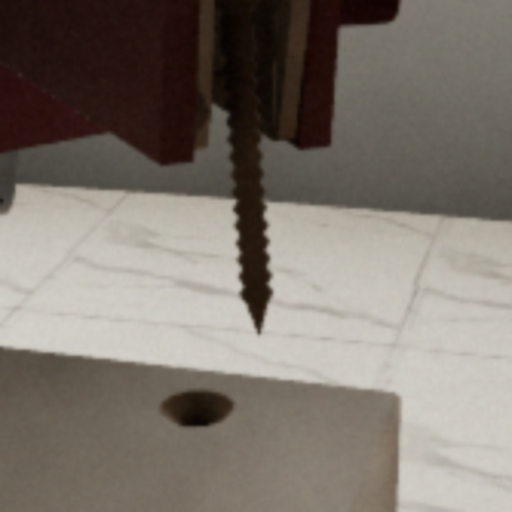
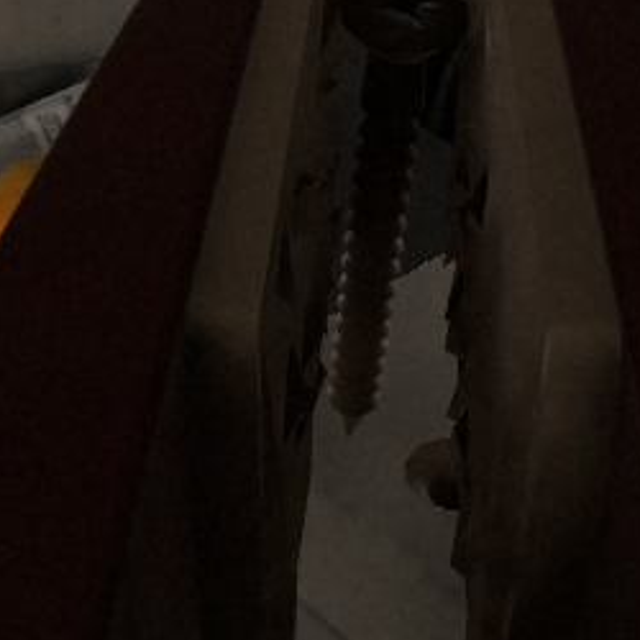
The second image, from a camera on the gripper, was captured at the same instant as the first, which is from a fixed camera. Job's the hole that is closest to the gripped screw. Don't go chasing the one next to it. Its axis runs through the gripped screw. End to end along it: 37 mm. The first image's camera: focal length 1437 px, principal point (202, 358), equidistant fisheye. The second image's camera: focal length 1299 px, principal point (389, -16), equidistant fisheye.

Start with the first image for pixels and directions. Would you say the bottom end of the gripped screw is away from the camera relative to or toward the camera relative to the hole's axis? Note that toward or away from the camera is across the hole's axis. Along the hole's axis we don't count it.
away

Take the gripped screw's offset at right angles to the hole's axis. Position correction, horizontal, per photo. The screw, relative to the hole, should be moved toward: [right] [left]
Left

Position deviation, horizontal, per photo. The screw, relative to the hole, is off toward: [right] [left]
Right

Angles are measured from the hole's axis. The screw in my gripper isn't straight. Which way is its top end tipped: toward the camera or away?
Away from the camera.

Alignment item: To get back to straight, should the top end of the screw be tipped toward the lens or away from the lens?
The top end should be tipped 6.1° toward the lens.

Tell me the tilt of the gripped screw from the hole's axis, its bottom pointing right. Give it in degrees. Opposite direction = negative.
2.6

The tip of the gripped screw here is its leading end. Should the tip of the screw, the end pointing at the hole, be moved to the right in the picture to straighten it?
No
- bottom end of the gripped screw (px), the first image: (259, 337)
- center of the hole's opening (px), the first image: (196, 408)
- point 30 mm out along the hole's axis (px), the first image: (184, 126)
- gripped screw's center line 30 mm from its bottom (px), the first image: (237, 50)
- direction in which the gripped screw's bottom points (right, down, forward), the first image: [0.08, 0.93, 0.35]
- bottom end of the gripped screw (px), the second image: (347, 438)
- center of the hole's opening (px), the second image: (456, 474)
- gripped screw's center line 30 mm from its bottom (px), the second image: (391, 103)
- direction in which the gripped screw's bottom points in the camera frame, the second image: [-0.10, 0.84, 0.53]
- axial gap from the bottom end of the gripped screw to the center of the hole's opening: 5.1 mm
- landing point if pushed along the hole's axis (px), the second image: (341, 485)
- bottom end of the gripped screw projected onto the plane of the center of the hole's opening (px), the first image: (260, 380)

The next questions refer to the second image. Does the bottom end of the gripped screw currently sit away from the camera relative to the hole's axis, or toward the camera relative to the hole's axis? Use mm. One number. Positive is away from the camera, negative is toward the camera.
-3.0
